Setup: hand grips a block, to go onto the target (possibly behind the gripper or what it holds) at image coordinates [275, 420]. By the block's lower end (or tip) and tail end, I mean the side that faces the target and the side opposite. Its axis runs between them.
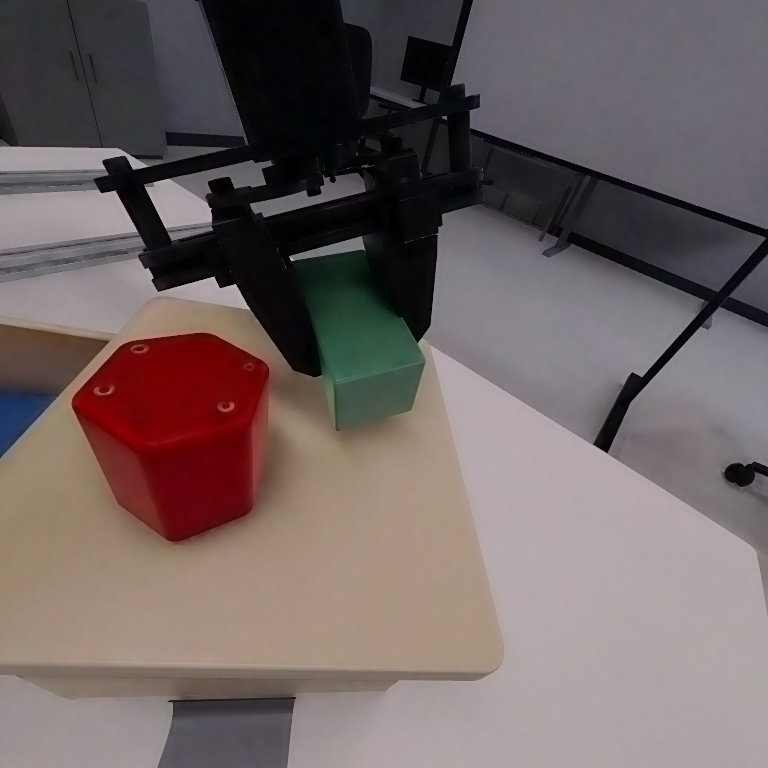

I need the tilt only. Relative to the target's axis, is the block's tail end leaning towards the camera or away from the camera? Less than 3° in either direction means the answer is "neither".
towards
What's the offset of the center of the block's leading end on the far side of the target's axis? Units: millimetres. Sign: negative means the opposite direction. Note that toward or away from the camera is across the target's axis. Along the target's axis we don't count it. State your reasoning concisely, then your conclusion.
Lower end at (350, 361), target at (275, 420)
Gap along the axis ≈ 19.4 mm
Pushed straight on, it lands at (343, 395)
Its miss has a component of 32.2 px away from the camera
Scale that way ≈ 1.75 px/mm
Offset = 32.2 / 1.75 = 18.4 mm
Answer: 18.4
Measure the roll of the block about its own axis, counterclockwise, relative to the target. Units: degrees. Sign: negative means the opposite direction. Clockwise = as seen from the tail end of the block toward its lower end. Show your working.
Across its lower end, its midline runs from (314, 370) to (384, 353)
Matched to the target, that would run from (313, 359) to (386, 362)
So it's rolled about 21° counterclockwise
Answer: 21
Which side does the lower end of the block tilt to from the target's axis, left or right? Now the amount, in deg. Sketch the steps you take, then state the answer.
Lower end at (350, 361)
30 mm back along its center line: (349, 304)
If it were straight, that would be at (363, 294)
The difference has a component of 14.0 px left
At about 2.93 px/mm, that's 14.0 / 2.93 = 4.8 mm
Its tail end leans asin(4.8 / 30) = 9° that way, so its lower end points right
Answer: right, 9°
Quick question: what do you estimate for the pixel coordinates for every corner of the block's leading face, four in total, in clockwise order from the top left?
(297, 318), (361, 305), (412, 411), (335, 434)
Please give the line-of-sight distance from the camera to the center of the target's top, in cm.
14.8 cm
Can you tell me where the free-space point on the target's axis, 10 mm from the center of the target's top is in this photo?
(276, 402)
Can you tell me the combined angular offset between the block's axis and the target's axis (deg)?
15°
